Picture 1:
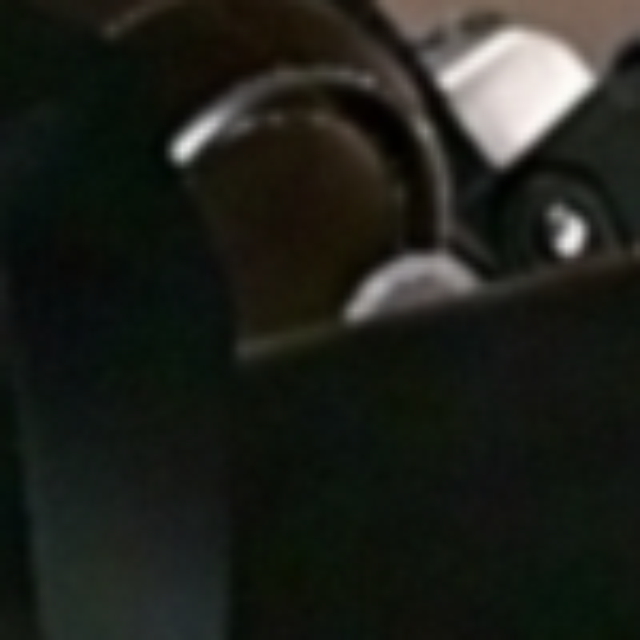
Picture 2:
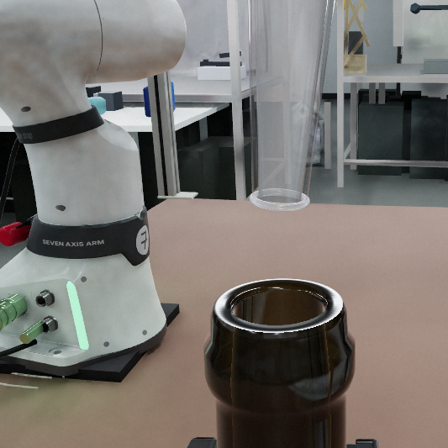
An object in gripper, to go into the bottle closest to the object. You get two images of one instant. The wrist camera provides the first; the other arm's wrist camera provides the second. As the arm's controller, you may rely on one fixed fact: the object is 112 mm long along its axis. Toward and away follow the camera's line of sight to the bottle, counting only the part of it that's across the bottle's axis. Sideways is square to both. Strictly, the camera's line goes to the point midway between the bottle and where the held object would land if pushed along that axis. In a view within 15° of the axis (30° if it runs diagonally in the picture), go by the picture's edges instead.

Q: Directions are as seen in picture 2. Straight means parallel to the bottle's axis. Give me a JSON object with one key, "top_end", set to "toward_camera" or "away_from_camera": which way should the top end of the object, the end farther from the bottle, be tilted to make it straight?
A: {"top_end": "away_from_camera"}
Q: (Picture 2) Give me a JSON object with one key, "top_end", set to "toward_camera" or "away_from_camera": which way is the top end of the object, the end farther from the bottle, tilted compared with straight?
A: {"top_end": "toward_camera"}
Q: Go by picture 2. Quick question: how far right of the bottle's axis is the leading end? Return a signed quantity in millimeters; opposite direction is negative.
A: 0.7
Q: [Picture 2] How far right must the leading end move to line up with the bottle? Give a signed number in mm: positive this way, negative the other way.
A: -0.7
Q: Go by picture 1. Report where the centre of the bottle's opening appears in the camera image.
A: (287,241)
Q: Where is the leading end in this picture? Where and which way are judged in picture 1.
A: (409,336)
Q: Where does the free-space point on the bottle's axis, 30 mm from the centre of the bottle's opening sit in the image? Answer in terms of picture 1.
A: (444,382)
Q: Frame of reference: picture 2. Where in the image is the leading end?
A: (279,203)
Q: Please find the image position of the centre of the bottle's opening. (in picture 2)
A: (279,303)
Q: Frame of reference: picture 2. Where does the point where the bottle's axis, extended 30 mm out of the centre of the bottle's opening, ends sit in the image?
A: (274,166)
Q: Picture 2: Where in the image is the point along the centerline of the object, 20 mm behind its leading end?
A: (285,105)
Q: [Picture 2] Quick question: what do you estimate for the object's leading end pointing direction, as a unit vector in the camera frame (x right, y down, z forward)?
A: [-0.07, 0.95, 0.30]
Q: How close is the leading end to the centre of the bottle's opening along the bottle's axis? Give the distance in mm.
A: 22.3 mm
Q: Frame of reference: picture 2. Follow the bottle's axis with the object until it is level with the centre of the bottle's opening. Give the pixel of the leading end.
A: (282,303)
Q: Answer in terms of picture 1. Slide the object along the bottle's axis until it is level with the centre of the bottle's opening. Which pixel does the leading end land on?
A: (295,235)
